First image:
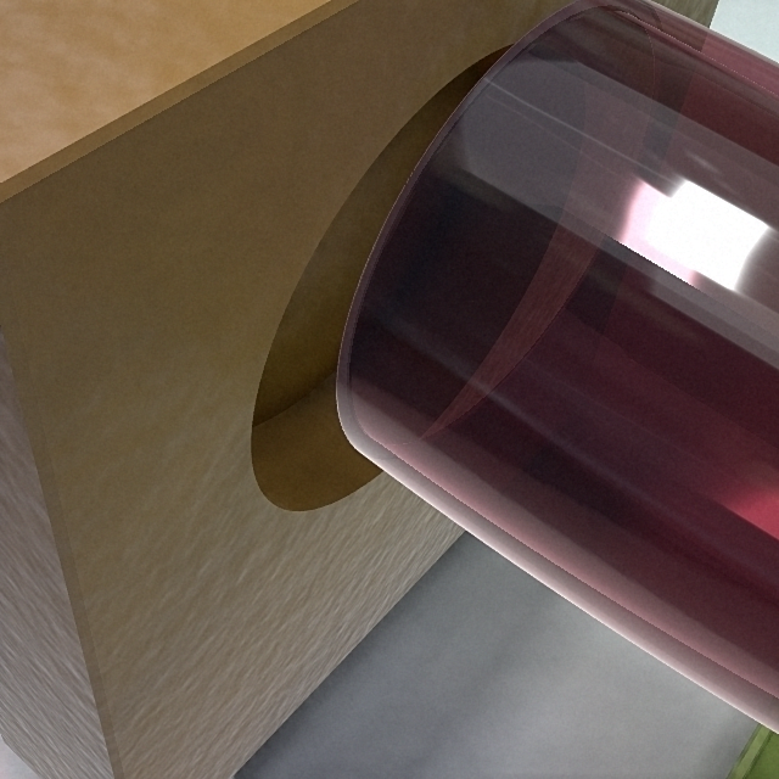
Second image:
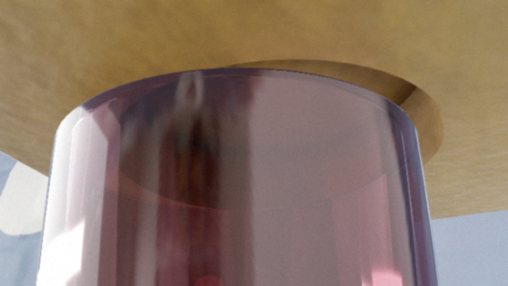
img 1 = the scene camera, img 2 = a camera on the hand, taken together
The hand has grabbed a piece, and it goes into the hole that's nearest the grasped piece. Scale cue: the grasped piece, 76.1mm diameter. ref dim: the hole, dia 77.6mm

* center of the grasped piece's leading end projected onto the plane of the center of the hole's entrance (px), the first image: (484, 227)
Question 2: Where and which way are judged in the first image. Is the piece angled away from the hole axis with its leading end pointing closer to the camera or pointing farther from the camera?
farther
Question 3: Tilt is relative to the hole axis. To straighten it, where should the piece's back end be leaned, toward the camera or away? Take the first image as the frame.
It should be leaned away from the camera.
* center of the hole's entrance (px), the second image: (276, 156)
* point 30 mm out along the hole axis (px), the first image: (604, 399)
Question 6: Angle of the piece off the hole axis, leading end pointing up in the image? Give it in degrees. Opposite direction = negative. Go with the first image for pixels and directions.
0.8
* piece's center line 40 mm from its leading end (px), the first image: (749, 387)
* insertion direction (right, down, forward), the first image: [-0.77, -0.53, 0.35]
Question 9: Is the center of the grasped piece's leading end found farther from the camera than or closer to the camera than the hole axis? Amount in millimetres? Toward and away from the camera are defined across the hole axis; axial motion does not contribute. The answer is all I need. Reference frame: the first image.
farther, 4 mm
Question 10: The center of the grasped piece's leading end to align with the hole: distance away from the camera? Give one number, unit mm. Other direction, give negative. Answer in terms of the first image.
-4
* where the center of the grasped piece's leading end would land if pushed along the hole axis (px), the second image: (237, 141)
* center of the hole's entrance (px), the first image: (433, 292)
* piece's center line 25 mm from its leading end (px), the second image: (239, 277)
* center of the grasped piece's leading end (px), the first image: (511, 243)
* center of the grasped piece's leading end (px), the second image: (238, 161)
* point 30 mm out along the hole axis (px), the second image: (284, 283)
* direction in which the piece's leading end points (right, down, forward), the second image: [-0.02, -0.91, 0.41]
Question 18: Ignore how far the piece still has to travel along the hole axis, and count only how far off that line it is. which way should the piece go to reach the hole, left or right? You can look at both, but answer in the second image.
right
